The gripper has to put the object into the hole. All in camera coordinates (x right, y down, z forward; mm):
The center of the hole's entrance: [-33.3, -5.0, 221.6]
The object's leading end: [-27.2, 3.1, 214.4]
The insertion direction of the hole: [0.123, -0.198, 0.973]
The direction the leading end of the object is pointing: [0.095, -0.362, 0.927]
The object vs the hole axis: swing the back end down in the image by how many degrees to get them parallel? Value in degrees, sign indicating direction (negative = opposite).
-9.8
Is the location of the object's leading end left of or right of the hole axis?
right
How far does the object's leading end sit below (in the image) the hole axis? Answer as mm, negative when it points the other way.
+6.6
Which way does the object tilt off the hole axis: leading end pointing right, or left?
left
